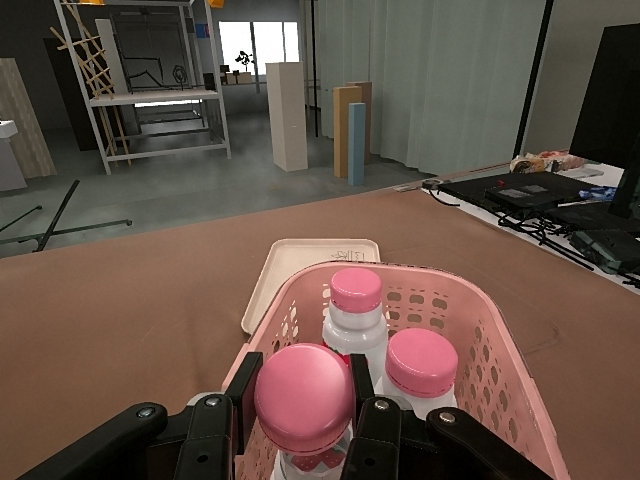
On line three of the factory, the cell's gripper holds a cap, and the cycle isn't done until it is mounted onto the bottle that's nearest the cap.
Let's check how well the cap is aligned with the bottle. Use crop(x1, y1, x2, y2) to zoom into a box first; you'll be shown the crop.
crop(220, 310, 390, 480)
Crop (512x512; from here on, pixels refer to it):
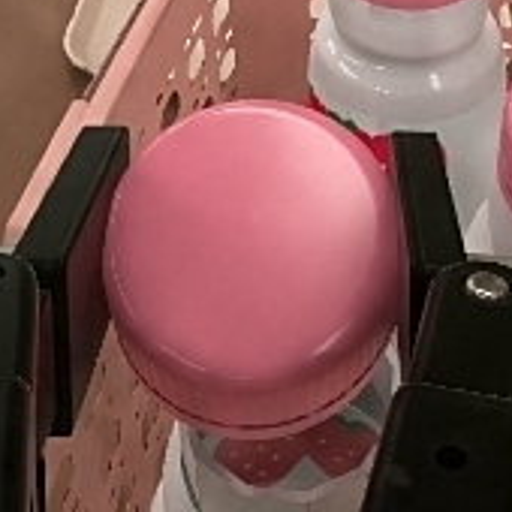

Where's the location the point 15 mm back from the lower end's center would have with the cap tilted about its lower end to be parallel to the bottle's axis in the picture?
(251, 204)

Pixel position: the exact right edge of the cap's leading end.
(398, 268)

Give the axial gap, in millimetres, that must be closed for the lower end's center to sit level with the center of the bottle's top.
24.0 mm

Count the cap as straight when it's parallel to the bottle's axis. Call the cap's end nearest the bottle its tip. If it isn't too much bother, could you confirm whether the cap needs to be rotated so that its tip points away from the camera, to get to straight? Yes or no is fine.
No

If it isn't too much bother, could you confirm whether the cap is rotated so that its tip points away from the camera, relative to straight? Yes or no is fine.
Yes

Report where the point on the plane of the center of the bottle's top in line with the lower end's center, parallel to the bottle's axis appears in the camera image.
(264, 390)

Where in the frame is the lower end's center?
(256, 280)

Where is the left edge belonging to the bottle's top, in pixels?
(176, 394)

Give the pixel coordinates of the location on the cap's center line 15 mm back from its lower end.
(252, 228)

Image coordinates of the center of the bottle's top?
(290, 383)

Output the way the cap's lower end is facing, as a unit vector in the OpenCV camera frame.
[0.01, 0.76, 0.65]

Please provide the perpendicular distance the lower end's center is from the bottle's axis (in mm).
4.0 mm
